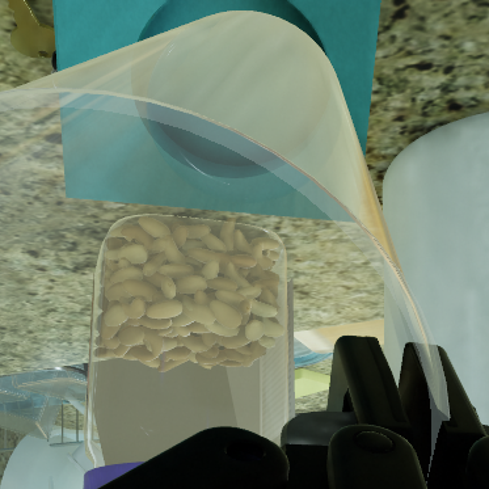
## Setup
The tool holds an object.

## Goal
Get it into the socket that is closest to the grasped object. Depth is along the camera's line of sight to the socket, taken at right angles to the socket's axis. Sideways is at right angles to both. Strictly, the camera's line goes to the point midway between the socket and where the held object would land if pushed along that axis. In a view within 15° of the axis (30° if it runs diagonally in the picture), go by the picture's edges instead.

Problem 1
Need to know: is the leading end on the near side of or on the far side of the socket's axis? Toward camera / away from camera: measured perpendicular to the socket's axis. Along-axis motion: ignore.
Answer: Far side

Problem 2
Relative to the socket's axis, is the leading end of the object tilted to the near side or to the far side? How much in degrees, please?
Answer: 1° to the far side

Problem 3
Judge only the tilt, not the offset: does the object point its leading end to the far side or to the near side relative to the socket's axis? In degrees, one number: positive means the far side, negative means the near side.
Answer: 1

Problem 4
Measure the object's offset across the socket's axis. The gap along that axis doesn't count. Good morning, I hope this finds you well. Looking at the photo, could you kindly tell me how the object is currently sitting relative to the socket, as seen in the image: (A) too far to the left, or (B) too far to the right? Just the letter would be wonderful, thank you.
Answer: B
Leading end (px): (245, 106)
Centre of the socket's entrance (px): (228, 84)
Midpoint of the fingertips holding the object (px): (383, 386)
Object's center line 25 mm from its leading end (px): (234, 128)
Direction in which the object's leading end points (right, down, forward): [0.17, -0.44, 0.88]
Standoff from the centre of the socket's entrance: 2.4 mm
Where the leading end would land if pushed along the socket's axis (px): (246, 103)
